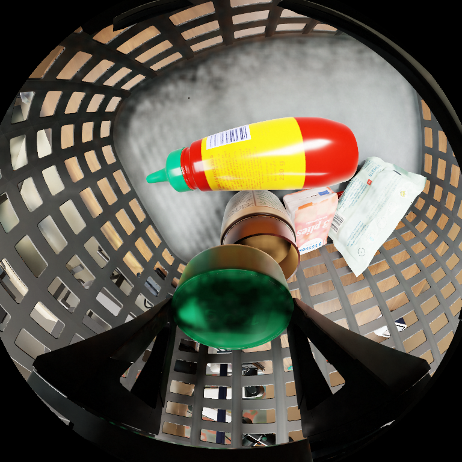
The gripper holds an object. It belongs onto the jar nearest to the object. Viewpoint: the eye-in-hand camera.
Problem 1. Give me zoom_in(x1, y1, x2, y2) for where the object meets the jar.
zoom_in(120, 170, 360, 410)
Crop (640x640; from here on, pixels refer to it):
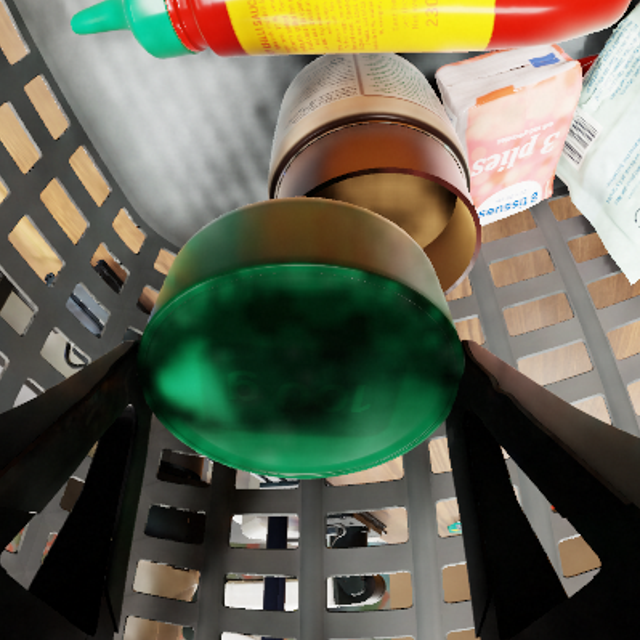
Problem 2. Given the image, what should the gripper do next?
Swing the object's rear end 2 degrees left and 12 degrees away from the camera, pivoting on its leading end. Move the object 20.5 mm right and 2.0 mm away from the camera. Then slide it straight on.
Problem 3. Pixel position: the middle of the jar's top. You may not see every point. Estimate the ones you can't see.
(378, 255)
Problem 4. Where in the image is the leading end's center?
(301, 323)
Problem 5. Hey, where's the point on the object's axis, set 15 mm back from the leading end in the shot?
(300, 367)
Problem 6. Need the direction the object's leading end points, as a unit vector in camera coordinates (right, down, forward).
[0.02, -0.36, 0.93]
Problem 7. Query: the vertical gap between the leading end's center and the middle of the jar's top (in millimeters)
23.8
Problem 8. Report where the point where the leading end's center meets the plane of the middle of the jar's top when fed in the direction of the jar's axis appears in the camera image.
(304, 254)
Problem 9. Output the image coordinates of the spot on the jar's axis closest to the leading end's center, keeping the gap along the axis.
(387, 323)
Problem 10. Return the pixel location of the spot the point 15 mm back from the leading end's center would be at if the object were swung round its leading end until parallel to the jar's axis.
(299, 376)
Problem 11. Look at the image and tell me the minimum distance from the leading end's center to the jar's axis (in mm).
20.6
